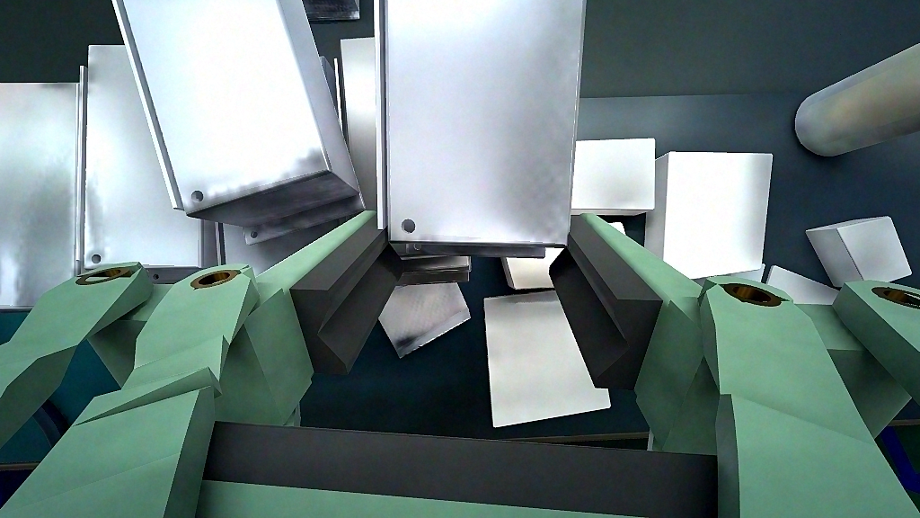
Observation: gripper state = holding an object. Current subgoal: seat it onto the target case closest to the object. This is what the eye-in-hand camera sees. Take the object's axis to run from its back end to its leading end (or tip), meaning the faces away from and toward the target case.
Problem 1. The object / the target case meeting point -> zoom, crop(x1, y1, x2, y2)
crop(320, 0, 710, 390)
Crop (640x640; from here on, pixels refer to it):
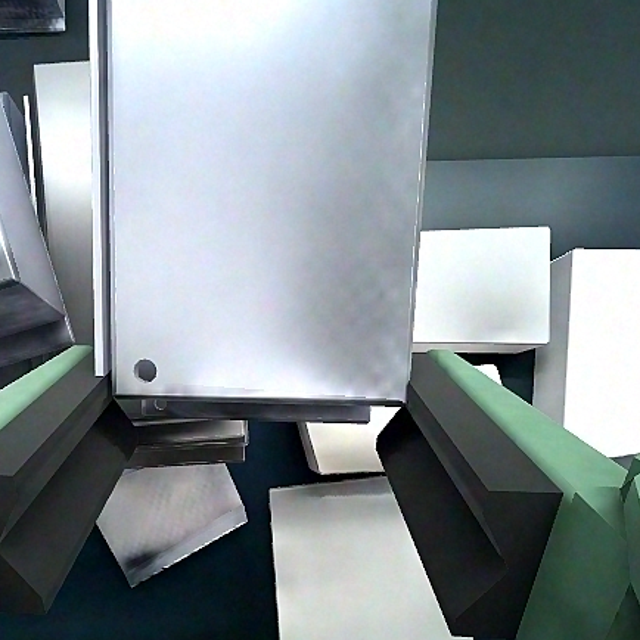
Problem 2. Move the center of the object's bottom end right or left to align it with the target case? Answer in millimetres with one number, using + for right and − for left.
-31.5
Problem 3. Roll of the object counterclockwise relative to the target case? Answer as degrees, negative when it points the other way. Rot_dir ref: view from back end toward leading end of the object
-6
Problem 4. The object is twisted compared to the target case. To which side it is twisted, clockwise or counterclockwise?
Clockwise
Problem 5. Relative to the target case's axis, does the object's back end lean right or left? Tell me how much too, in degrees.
7° left
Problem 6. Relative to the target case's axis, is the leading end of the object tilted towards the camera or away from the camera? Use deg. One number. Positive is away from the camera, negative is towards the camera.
8
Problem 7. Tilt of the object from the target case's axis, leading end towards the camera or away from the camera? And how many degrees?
8° away
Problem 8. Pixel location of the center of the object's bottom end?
(260, 171)
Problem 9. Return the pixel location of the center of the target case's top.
(138, 236)
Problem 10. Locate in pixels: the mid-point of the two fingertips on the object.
(256, 393)
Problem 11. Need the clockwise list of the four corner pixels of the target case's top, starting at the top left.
(29, 61), (216, 47), (248, 413), (58, 429)
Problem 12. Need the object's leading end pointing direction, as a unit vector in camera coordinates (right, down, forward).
[0.08, -0.14, 0.99]
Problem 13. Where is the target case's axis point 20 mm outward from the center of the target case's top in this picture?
(123, 200)
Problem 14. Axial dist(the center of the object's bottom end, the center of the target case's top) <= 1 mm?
No
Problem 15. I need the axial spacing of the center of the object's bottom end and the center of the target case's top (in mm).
25.1
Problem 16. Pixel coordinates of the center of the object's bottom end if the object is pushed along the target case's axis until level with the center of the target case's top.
(253, 222)
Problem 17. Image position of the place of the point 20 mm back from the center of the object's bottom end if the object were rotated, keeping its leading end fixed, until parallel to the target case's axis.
(269, 111)
